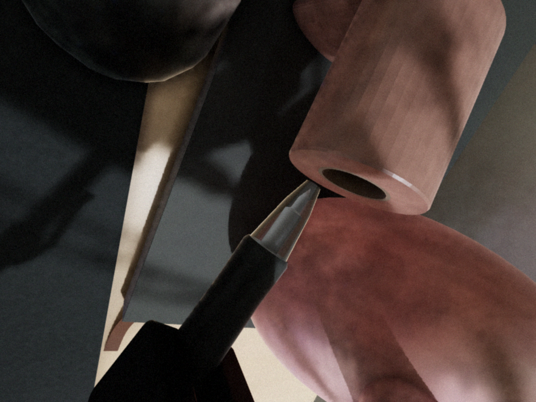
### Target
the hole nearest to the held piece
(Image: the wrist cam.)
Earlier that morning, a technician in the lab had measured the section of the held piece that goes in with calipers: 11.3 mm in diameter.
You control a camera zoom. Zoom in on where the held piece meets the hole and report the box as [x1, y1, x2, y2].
[150, 110, 440, 400]
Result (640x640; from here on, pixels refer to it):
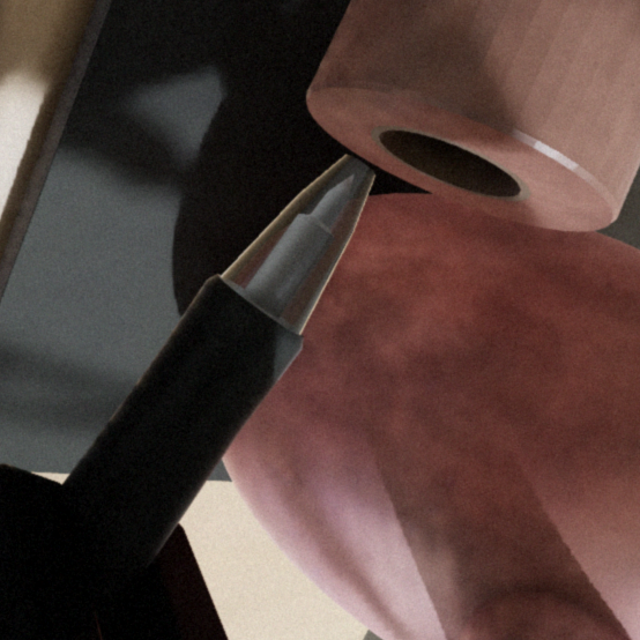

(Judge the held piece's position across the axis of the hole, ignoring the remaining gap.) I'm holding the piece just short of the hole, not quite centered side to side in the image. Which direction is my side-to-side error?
Leftward.

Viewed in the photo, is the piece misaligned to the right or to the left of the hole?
Left

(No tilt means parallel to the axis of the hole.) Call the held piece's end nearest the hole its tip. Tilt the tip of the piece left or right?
Left

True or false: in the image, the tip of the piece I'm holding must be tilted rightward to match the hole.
False

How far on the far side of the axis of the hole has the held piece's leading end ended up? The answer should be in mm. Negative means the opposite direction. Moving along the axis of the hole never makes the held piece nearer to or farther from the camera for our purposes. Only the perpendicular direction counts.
-5
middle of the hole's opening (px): (447, 164)
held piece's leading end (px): (360, 165)
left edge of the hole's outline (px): (379, 135)
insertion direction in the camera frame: [0.43, -0.90, 0.09]
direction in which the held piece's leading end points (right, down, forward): [0.58, -0.81, 0.05]
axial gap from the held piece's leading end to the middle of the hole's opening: 5 mm
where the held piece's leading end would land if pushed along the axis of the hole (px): (380, 121)
